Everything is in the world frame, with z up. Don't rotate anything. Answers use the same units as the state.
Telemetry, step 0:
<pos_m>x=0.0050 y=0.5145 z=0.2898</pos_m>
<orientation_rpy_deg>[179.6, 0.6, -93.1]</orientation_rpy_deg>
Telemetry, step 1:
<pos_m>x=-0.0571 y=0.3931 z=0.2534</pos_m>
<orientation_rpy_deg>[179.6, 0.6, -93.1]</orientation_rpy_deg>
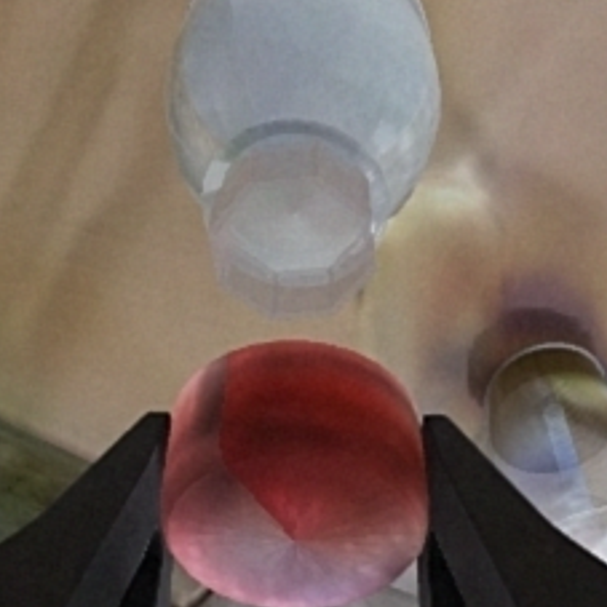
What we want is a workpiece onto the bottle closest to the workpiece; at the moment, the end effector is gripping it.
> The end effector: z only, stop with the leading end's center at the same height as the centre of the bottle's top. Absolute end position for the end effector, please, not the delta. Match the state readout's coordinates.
x=-0.0571 y=0.3931 z=0.2188
